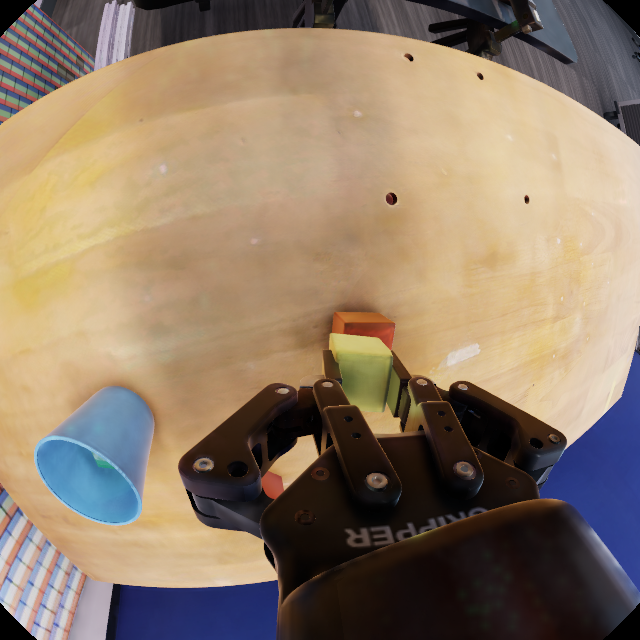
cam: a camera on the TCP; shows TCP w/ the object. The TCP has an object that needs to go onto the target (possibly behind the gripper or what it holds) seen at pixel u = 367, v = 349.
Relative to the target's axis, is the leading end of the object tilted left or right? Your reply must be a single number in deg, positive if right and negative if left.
15
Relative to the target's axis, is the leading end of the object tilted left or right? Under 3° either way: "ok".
Right
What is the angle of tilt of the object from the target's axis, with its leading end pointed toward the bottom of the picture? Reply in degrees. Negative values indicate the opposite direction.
-1
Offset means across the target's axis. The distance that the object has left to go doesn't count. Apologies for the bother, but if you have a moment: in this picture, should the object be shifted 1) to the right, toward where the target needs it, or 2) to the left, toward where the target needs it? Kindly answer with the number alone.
1
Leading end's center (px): (352, 360)
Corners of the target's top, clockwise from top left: (344, 322), (396, 322), (388, 373), (338, 375)
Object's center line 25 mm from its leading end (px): (355, 380)
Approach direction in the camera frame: [-0.22, -0.27, 0.94]
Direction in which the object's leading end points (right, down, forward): [0.04, -0.29, 0.96]
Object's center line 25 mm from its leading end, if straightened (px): (367, 379)
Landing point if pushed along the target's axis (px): (344, 350)
